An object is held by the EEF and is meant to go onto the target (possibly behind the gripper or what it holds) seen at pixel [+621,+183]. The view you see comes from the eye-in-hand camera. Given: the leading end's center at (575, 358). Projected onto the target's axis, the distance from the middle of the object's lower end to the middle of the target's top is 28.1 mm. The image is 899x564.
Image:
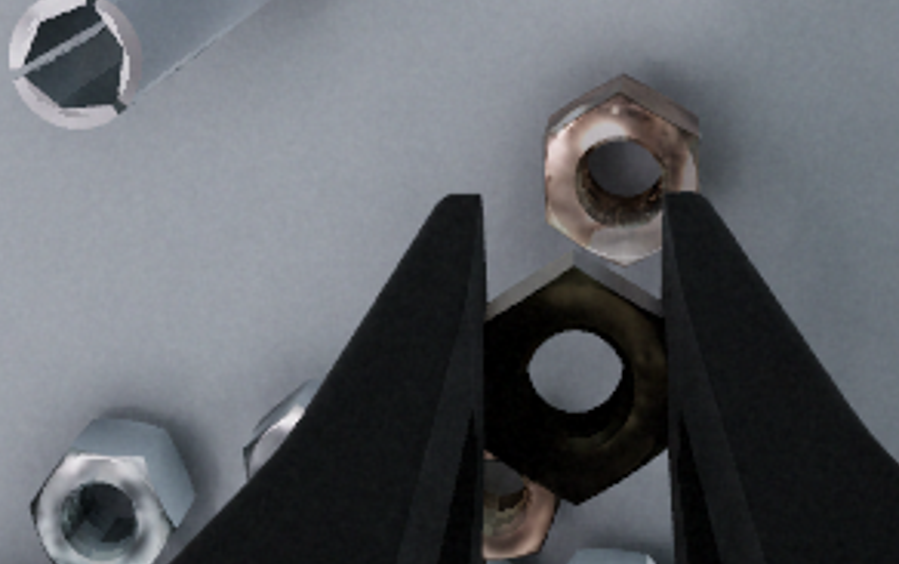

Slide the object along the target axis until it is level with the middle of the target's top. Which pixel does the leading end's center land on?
(600, 217)

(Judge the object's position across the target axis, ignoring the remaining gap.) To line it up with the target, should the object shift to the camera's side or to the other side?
the camera's side

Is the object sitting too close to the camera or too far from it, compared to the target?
Too far

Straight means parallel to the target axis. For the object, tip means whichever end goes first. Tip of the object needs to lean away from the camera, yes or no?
No
